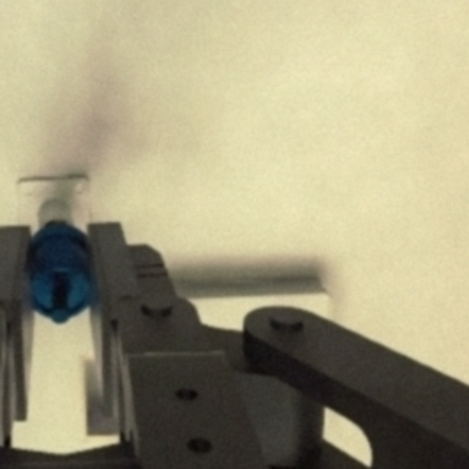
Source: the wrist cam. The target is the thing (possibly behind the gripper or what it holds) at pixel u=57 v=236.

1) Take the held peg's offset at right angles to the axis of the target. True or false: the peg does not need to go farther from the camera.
True
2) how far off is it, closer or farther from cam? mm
farther, 2.0 mm
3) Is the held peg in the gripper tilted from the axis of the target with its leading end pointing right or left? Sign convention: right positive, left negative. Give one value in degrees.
3
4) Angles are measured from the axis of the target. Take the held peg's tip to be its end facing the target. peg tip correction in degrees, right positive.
-3
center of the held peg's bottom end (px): (60, 249)
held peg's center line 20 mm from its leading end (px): (61, 310)
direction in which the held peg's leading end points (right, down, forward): [-0.02, -0.46, 0.89]
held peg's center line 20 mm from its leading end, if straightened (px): (63, 285)
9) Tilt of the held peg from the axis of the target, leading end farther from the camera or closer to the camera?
closer
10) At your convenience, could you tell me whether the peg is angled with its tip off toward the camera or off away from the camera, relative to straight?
Toward
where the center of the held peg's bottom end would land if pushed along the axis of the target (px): (59, 244)
